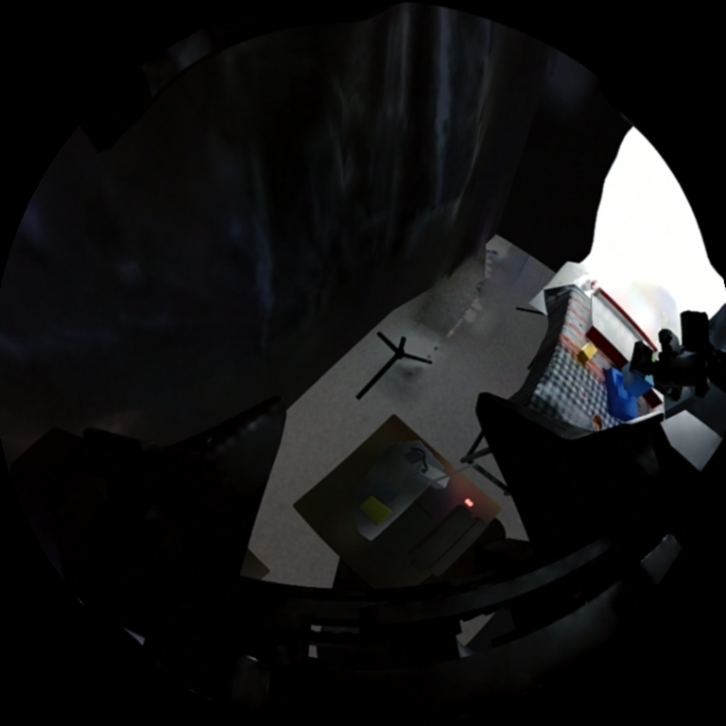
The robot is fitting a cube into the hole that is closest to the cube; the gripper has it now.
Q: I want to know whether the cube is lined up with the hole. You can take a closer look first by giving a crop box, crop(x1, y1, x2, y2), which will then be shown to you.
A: crop(560, 360, 660, 460)
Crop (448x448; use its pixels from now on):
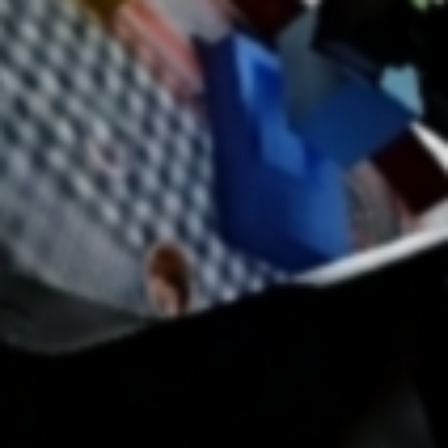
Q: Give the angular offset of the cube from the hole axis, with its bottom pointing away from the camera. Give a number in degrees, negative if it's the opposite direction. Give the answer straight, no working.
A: 2
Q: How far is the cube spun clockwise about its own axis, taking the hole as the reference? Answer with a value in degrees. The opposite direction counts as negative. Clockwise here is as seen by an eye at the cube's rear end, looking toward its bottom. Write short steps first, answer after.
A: Across its bottom, its midline runs from (307, 59) to (317, 151)
Matched to the hole, that would run from (303, 56) to (321, 153)
So it's rolled about 7° clockwise
So: 7
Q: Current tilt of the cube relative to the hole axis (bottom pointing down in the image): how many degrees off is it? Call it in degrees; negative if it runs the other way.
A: 3
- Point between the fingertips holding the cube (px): (340, 62)
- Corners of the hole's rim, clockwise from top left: (249, 55), (308, 90), (323, 191), (264, 159)
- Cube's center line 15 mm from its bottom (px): (330, 90)
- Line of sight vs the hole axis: 62°
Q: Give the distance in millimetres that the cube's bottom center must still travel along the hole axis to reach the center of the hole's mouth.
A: Can't tell exactly from this far: roughly 2 to 76 mm. A closer look would settle it.
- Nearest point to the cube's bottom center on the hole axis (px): (318, 102)
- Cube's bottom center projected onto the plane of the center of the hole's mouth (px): (281, 124)
